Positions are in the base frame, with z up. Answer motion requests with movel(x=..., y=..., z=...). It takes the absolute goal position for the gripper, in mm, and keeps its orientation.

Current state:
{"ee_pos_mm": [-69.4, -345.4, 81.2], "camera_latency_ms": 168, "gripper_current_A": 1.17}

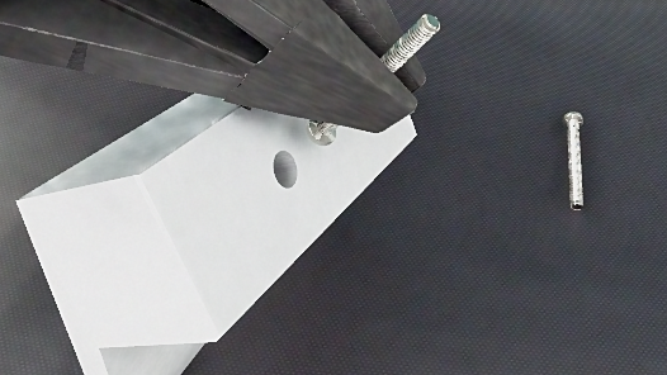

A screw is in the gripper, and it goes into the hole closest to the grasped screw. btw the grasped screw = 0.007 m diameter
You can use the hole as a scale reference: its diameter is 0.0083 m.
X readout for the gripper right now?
-69.4
